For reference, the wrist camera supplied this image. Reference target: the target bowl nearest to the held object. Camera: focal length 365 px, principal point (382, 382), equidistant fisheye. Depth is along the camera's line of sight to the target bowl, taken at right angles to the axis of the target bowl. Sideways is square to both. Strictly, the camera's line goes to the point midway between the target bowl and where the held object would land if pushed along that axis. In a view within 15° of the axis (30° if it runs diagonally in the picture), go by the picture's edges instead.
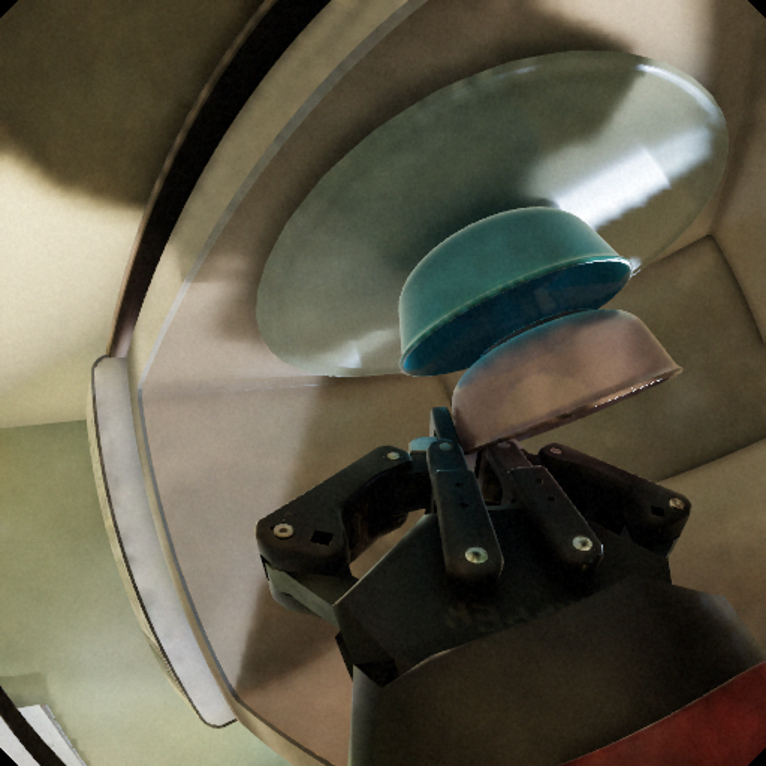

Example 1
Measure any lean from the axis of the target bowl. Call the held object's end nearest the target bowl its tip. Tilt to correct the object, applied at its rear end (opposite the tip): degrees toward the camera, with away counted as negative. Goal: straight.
-5°
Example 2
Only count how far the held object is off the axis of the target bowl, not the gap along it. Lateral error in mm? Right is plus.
5 mm
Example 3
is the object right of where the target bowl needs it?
yes
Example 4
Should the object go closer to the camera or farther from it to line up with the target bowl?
Closer
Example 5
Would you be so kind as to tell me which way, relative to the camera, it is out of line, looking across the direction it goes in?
Away from the camera
